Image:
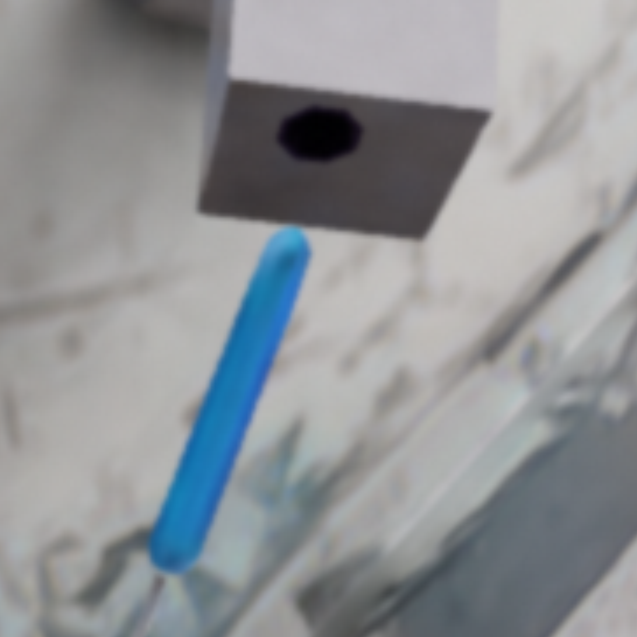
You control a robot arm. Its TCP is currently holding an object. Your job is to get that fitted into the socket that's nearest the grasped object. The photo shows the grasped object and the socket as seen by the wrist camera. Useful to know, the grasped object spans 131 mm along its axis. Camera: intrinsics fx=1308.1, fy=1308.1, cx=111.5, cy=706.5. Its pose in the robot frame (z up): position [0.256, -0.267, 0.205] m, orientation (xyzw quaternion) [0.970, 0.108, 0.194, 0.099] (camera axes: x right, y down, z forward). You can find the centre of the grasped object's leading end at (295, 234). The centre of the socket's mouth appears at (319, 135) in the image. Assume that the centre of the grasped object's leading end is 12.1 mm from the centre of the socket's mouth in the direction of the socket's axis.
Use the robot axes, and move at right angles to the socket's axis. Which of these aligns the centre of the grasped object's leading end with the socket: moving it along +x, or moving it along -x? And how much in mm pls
+x, 1.1 mm
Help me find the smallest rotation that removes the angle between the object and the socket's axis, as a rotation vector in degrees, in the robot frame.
[-7, 6, 13]
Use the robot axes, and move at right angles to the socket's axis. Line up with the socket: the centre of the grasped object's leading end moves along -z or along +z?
+z
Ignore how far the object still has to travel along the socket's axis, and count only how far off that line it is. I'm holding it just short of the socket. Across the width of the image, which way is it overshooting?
To the left.
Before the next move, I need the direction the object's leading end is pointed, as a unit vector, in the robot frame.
[0.25, 0.93, -0.28]
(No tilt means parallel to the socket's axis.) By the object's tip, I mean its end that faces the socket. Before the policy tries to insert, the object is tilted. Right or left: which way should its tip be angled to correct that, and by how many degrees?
Left, 15.7 degrees
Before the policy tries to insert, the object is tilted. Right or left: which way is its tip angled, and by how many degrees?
Right, 15.7 degrees
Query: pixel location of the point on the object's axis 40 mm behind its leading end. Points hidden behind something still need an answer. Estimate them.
(178, 537)
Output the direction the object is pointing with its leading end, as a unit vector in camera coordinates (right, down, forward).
[0.35, -0.91, 0.22]
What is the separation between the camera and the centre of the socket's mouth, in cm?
16.9 cm
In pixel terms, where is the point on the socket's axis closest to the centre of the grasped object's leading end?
(314, 226)
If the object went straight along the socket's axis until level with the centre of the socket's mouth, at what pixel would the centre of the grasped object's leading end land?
(300, 144)
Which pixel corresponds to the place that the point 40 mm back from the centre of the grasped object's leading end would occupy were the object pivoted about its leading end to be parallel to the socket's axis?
(276, 557)
